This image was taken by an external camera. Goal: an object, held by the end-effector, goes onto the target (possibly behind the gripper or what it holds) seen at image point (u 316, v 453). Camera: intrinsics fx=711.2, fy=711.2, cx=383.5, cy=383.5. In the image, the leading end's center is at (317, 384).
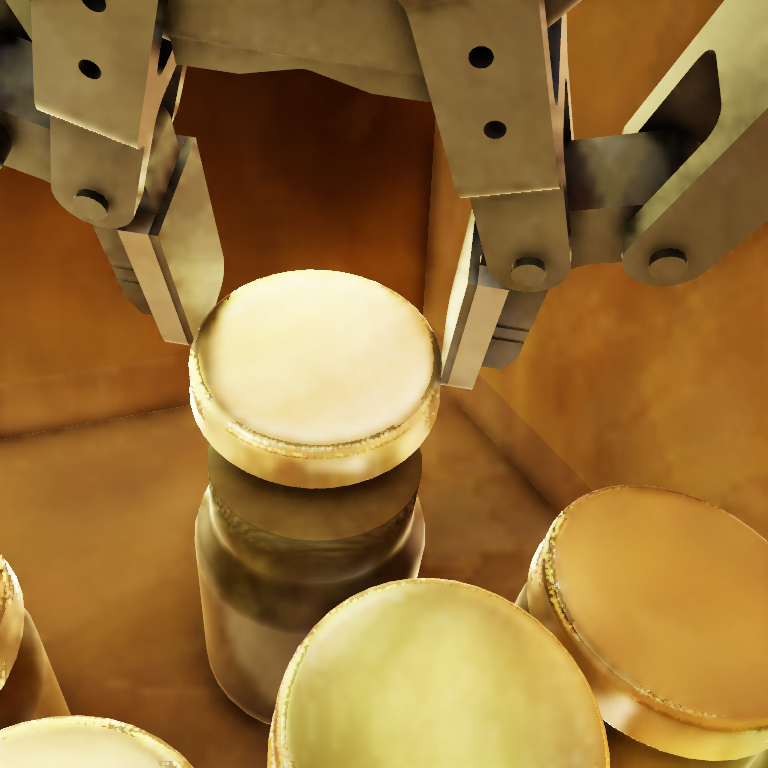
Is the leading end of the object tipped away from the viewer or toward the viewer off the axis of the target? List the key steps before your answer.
If it were straight, the object would be seen about 49° from end-on
It's seen about 40° from end-on
Its top leans 49 - 40 = 9° toward the viewer, so its leading end points away from the viewer
So: away

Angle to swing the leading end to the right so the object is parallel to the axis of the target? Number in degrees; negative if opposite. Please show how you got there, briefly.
Leading end at (317, 384)
10 mm back along its center line: (318, 351)
If it were straight, that would be at (319, 346)
The difference has a component of 1.0 px to the left
At about 5.08 px/mm, that's 1.0 / 5.08 = 0.2 mm
Its top leans asin(0.2 / 10) = 1° that way, so its leading end points to the right
So: -1

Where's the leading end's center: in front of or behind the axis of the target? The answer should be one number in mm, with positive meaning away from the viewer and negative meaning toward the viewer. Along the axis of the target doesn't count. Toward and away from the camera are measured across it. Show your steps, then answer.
Leading end at (317, 384), target at (316, 453)
Gap along the axis ≈ 8.2 mm
Pushed straight on, it lands at (315, 413)
Its miss has a component of 39.7 px away from the viewer
Scale that way ≈ 3.39 px/mm
Offset = 39.7 / 3.39 = 11.7 mm
So: 11.7

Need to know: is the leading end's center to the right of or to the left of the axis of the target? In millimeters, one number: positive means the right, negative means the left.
-0.8
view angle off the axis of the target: 43°
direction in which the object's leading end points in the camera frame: [-0.09, 0.64, 0.76]
